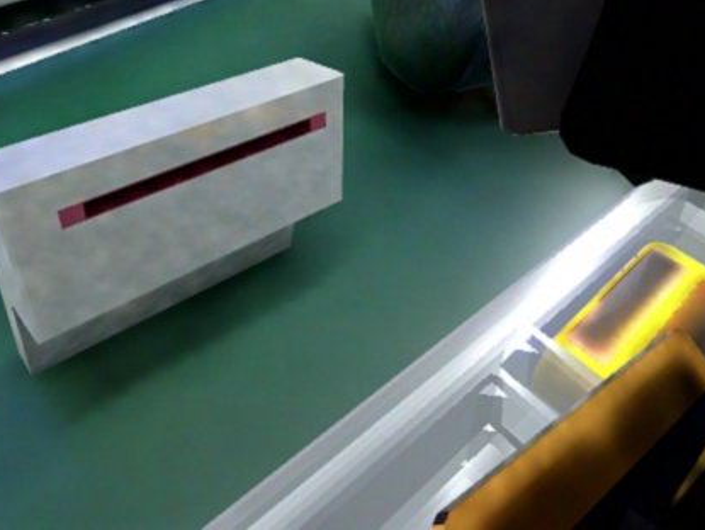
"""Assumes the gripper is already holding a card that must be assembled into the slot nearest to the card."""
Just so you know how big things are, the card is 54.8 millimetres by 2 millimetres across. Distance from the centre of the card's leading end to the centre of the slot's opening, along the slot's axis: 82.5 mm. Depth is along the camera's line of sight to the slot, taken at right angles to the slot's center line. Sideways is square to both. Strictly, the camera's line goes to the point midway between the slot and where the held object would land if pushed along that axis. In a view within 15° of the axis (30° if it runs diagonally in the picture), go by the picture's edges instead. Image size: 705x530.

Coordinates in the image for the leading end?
(577, 404)
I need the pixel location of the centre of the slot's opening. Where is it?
(209, 163)
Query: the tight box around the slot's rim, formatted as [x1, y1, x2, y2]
[82, 118, 310, 218]
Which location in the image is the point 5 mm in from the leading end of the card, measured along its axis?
(602, 443)
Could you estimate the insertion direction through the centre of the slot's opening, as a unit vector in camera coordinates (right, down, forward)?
[-0.62, -0.39, 0.68]
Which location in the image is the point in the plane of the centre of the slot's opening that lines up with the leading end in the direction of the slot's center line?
(209, 167)
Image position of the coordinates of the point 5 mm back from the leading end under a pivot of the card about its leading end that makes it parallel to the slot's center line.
(617, 431)
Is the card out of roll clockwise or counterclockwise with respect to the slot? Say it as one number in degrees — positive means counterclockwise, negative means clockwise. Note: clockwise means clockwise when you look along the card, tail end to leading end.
-7
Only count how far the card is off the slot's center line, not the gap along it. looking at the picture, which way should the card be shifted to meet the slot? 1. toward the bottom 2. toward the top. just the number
2
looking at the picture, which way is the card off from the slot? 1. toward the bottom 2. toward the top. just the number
1
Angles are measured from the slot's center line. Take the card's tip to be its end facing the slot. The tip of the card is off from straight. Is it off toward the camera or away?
toward
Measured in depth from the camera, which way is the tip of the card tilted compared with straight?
Toward the camera
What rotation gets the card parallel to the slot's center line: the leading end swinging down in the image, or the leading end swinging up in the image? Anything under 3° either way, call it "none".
Down
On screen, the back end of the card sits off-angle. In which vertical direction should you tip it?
Up
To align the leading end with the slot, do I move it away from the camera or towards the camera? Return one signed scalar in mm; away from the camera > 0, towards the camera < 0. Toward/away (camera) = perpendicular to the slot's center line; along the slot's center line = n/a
-0.4
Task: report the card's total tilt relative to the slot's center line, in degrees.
36°
